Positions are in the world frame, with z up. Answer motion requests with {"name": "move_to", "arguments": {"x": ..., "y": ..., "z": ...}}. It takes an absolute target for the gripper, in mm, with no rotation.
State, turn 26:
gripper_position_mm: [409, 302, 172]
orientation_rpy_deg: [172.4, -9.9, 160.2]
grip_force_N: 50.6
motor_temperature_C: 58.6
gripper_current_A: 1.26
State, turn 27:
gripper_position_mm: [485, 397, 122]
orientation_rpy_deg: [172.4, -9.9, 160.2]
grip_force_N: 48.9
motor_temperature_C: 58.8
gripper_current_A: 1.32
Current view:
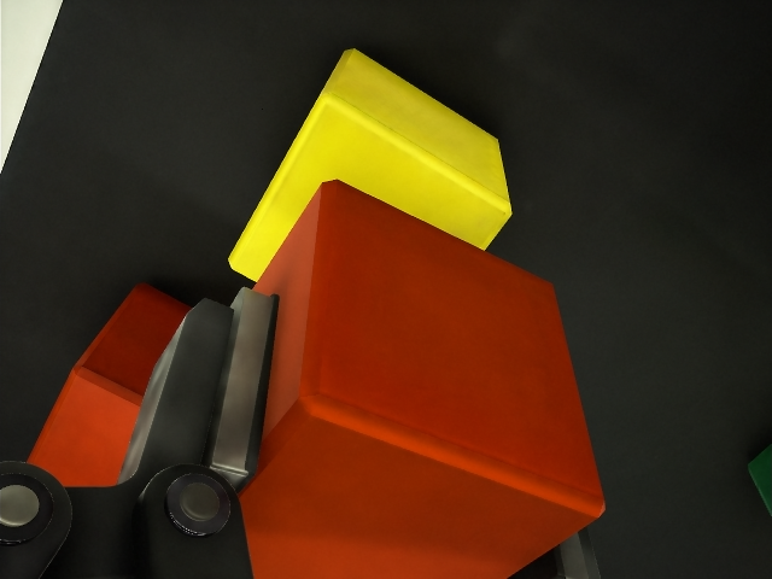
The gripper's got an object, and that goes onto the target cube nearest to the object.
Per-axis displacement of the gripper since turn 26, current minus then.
[76, 95, -50]
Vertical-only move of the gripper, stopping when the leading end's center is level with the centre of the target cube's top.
{"name": "move_to", "arguments": {"x": 485, "y": 397, "z": 95}}
